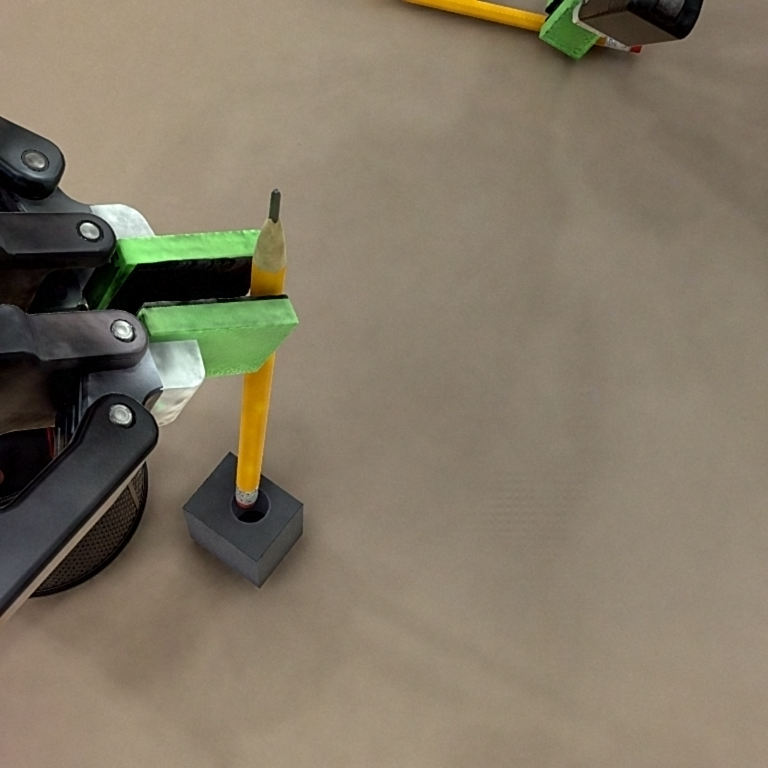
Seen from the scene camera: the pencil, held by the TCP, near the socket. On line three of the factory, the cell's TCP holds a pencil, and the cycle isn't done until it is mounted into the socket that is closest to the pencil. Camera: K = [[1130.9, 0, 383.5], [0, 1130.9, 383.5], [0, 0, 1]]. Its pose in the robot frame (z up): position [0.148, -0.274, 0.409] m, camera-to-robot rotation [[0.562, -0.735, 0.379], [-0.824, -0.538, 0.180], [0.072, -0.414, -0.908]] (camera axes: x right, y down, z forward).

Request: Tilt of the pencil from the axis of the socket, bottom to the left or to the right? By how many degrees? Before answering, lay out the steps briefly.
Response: Bottom at (246, 499)
50 mm back along its center line: (251, 444)
If it were straight, that would be at (239, 446)
The difference has a component of 12.0 px to the right
At about 3.32 px/mm, that's 12.0 / 3.32 = 3.6 mm
Its upper end leans asin(3.6 / 50) = 4° that way, so its bottom points to the left
Final answer: Left, 4°
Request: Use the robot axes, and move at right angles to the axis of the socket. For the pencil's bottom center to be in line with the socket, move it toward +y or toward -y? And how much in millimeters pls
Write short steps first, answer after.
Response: Move to the right ≈ 1.1 mm, along [0.69, -0.73, 0.00]
Move away from the viewer ≈ -1.9 mm, along [0.73, 0.69, 0.00]
y: 1.1 × -0.73 + -1.9 × 0.69 = -2.1 mm
Final answer: -y, 2.1 mm
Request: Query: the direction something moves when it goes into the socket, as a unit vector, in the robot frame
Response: [0.00, 0.00, -1.00]
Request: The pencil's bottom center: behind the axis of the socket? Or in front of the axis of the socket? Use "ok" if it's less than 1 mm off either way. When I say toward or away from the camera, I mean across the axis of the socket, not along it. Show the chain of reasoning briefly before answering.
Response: Bottom at (246, 499), socket at (250, 505)
Gap along the axis ≈ 1.5 mm
Pushed straight in, it lands at (246, 500)
Its miss has a component of 5.1 px away from the viewer
Scale that way ≈ 2.77 px/mm
Offset = 5.1 / 2.77 = 1.8 mm
Final answer: Behind
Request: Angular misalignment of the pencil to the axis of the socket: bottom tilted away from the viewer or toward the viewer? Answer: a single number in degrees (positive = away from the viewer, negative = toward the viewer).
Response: 0
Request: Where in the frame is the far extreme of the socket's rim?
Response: (248, 487)
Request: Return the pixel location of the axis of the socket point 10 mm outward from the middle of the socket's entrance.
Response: (249, 495)
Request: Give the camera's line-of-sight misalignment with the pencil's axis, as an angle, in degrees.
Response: 19°
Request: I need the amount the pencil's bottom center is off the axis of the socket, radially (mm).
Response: 2.2 mm
